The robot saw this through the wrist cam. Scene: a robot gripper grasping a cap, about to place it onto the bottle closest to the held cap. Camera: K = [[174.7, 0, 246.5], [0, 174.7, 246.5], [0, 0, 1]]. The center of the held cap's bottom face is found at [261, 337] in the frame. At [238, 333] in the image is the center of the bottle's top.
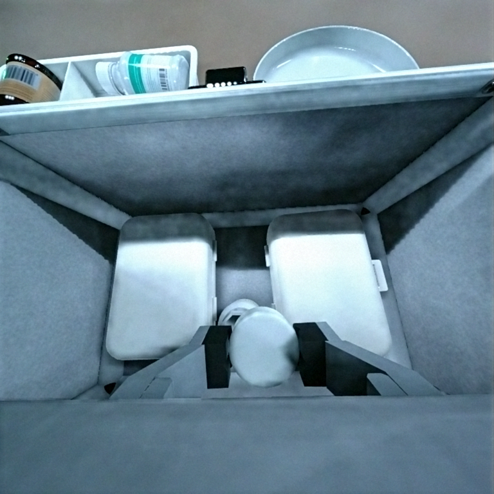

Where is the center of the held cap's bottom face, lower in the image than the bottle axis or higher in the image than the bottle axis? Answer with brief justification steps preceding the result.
Leading end at [261, 337], bottle at [238, 333]
Gap along the axis ≈ 17.6 mm
Pushed straight on, it lands at [260, 329]
Its miss has a component of 3.5 px toward the top of the picture
Scale that way ≈ 1.85 px/mm
Offset = 3.5 / 1.85 = 1.9 mm
=> higher
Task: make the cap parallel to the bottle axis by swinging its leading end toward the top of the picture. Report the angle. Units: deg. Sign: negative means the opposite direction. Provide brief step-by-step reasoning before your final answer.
Leading end at [261, 337]
10 mm back along its center line: [263, 345]
If it were straight, that would be at [262, 344]
The difference has a component of 1.2 px toward the bottom of the picture
At about 2.54 px/mm, that's 1.2 / 2.54 = 0.5 mm
Its tail end leans asin(0.5 / 10) = 3° that way, so its leading end points toward the top of the picture
=> -3
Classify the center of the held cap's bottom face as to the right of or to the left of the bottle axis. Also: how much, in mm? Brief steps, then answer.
Leading end at [261, 337], bottle at [238, 333]
Gap along the axis ≈ 17.6 mm
Pushed straight on, it lands at [260, 329]
Its miss has a component of 22.1 px to the right
Scale that way ≈ 1.7 px/mm
Offset = 22.1 / 1.7 = 13.0 mm
=> 13.0 mm right
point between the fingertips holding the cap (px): [262, 336]
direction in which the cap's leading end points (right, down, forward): [0.02, 0.19, 0.98]
